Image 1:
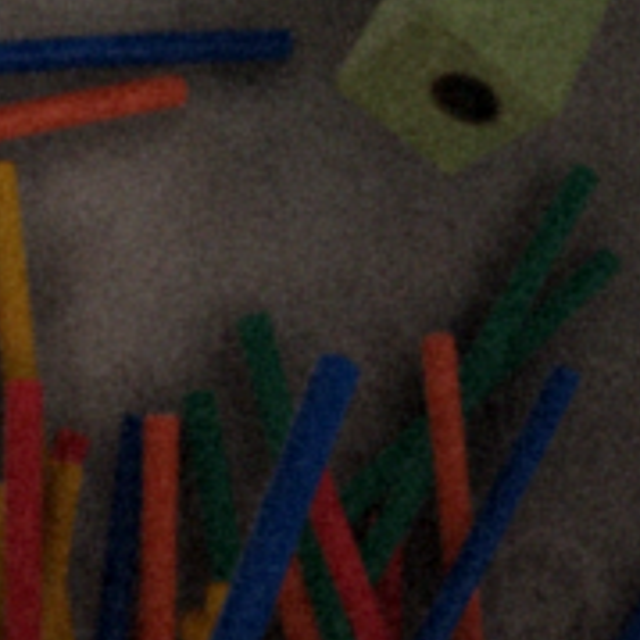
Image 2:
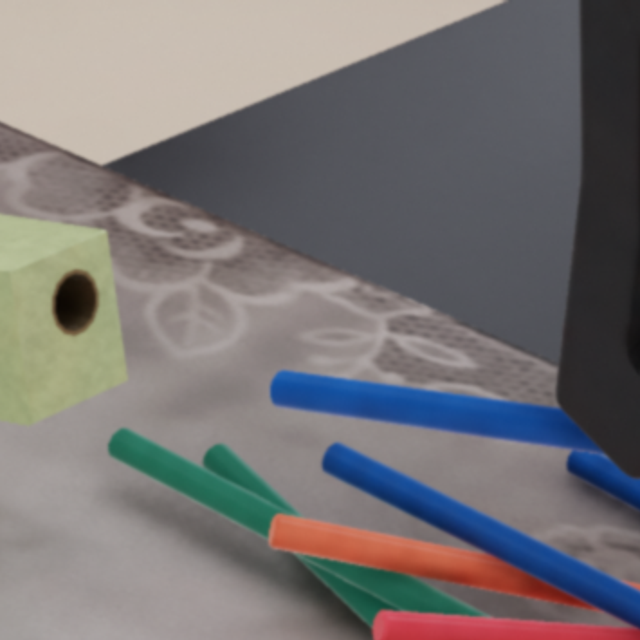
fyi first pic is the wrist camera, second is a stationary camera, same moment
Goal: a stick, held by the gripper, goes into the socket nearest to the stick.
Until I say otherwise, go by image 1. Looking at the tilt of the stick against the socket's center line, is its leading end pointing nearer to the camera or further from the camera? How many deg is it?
2.2° nearer

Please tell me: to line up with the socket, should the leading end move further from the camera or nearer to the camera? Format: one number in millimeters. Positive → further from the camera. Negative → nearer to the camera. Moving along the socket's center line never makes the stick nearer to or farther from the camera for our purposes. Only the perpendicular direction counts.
-9.5

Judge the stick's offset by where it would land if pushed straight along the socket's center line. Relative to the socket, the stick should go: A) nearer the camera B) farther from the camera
A

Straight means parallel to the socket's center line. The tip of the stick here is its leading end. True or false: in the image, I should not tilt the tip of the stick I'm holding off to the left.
True

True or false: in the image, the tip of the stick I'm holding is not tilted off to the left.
False

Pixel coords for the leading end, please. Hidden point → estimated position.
(340, 362)

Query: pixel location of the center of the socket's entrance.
(466, 99)

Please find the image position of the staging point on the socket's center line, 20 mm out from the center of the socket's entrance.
(398, 235)

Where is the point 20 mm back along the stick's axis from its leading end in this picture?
(274, 534)

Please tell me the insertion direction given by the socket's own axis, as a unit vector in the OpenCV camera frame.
[0.39, -0.85, 0.36]

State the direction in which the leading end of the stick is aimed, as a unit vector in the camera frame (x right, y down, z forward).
[0.32, -0.89, 0.31]

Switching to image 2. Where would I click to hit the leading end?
(279, 388)

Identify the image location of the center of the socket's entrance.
(75, 302)

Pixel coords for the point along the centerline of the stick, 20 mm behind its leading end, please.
(407, 406)

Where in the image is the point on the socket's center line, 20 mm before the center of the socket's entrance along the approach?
(185, 320)

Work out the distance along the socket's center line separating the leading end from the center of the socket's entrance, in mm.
31.5

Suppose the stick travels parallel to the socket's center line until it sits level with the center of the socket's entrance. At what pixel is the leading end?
(103, 357)

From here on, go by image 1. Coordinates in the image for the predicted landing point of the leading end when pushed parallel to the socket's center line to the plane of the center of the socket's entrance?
(446, 144)

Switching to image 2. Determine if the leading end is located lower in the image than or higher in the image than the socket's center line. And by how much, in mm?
6.4 mm lower
